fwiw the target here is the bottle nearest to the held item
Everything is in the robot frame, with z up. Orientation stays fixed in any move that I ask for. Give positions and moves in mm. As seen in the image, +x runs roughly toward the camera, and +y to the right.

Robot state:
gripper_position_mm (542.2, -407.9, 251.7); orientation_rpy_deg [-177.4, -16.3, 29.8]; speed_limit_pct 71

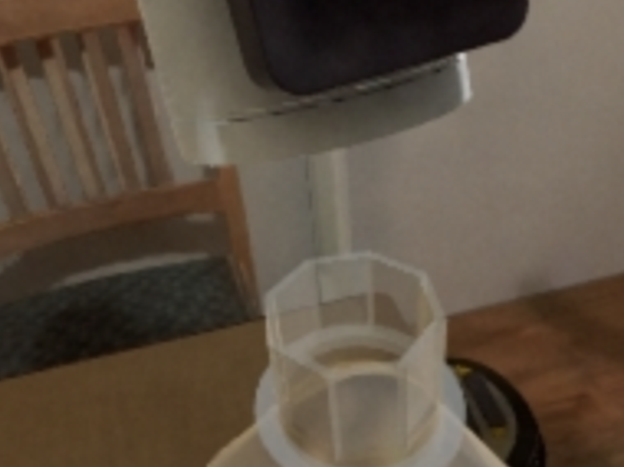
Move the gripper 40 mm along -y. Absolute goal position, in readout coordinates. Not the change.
(542.2, -447.9, 251.7)

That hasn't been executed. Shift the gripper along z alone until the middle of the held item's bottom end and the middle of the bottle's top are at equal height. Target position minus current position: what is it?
(0.0, 0.0, -29.4)

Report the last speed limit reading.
71%
